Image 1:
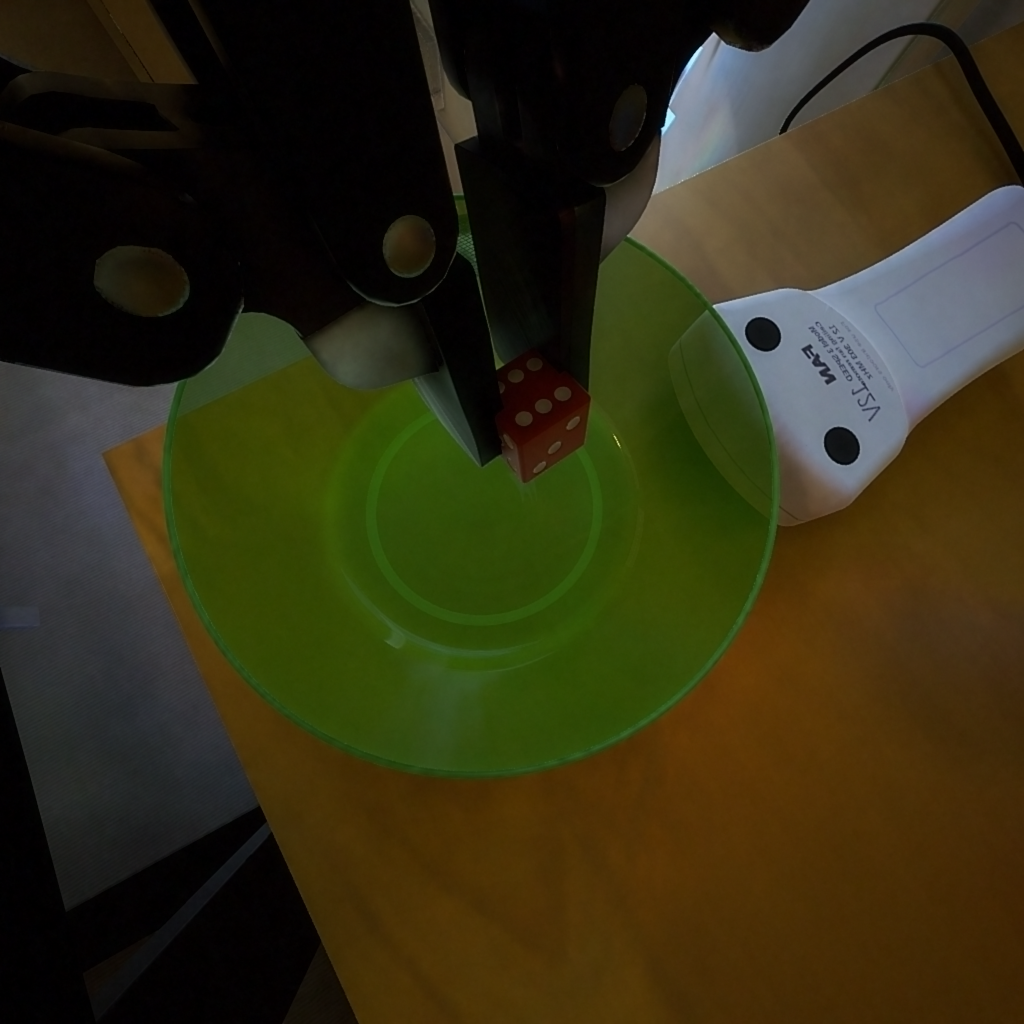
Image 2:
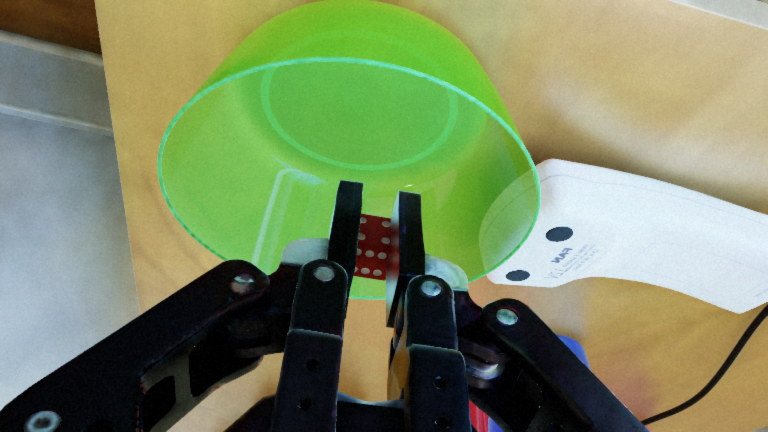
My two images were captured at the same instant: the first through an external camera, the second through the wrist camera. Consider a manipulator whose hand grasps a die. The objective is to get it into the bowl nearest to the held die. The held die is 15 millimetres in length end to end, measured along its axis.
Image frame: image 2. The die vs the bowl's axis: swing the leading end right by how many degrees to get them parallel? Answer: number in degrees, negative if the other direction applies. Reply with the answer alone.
1
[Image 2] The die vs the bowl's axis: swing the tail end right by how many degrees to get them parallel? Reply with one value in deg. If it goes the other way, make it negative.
-1
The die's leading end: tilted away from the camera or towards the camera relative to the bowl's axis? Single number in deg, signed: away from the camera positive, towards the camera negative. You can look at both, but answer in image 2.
14
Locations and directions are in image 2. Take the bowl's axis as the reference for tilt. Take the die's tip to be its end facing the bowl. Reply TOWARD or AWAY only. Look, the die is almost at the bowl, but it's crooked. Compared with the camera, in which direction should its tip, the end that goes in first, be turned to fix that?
TOWARD
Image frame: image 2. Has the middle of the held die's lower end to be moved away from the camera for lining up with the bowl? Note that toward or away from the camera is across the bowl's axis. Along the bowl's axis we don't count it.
No
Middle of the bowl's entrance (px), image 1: (483, 443)
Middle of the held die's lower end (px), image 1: (532, 439)
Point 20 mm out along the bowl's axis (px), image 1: (482, 396)
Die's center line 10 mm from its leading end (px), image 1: (530, 407)
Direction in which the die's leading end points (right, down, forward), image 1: [0.08, 0.38, 0.92]
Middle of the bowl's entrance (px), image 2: (349, 209)
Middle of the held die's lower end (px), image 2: (369, 230)
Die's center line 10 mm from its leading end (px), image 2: (368, 252)
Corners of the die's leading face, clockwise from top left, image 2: (351, 210), (395, 218), (386, 250), (343, 243)
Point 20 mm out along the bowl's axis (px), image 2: (343, 262)
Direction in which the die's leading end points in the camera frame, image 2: [0.02, -0.65, 0.76]
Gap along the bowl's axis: 3.3 mm
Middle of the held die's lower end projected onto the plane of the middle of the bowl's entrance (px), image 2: (370, 222)
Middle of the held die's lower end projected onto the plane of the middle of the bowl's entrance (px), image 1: (531, 445)
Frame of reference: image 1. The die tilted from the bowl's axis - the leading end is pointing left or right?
Right
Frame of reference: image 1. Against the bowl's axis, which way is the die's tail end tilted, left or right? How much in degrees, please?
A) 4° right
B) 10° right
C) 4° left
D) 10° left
D
